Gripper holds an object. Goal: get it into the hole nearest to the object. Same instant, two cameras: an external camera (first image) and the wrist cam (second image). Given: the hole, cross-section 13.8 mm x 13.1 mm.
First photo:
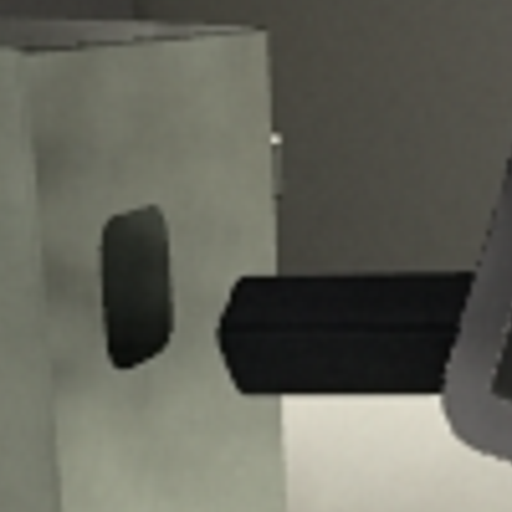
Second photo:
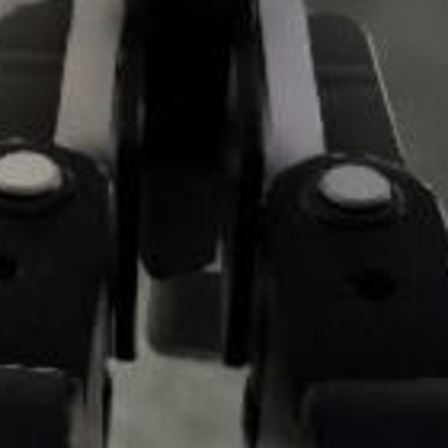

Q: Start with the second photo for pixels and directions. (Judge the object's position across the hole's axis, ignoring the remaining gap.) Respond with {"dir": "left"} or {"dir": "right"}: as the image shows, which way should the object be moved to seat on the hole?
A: {"dir": "right"}

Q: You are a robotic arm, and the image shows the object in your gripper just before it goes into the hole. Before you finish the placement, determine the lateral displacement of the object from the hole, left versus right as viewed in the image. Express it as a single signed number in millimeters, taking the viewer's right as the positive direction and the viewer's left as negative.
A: -5 mm

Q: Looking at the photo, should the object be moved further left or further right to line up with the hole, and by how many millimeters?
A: Further right, 5 mm

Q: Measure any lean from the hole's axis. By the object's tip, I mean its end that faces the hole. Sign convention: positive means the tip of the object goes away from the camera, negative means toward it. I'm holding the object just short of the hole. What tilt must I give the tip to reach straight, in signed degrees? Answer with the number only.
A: -4

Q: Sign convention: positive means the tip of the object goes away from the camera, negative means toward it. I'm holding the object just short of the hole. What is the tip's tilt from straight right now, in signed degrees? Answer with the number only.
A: 4

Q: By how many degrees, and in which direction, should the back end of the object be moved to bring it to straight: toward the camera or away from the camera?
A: 4°, away from the camera

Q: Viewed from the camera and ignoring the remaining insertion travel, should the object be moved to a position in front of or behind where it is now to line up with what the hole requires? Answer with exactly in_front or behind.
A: in_front

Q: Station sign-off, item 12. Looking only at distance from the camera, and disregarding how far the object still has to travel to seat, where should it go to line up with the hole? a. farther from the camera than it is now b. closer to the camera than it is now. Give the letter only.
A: b

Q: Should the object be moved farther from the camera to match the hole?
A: No

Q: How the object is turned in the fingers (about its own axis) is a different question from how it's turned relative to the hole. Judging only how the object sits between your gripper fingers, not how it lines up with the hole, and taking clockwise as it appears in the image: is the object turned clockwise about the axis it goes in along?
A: No

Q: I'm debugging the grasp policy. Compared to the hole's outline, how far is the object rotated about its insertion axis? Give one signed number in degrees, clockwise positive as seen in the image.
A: -29°

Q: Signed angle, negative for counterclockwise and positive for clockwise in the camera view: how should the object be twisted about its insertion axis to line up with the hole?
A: 29°

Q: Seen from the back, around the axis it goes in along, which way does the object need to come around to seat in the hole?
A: Clockwise
